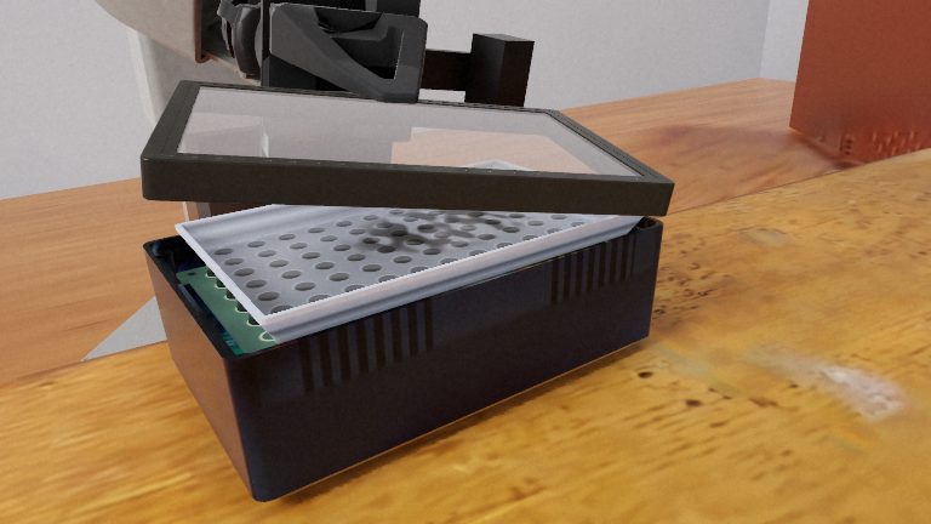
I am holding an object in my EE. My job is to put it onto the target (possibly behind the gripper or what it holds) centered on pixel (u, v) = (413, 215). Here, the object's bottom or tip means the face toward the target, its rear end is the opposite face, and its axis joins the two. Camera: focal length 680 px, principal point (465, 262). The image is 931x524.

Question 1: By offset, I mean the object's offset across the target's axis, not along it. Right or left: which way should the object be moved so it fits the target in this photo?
right
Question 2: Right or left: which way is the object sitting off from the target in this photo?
left
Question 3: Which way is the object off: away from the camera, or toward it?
away
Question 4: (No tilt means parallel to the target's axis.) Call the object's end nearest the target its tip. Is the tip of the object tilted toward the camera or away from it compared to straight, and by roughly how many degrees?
Away from the camera, 2°
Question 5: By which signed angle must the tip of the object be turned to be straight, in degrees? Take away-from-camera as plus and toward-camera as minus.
-2°
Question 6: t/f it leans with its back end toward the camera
true
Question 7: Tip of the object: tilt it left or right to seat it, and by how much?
Right by 9°
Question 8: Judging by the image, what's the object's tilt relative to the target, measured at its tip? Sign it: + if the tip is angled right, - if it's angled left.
-9°
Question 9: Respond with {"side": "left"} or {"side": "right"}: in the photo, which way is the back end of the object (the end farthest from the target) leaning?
{"side": "right"}
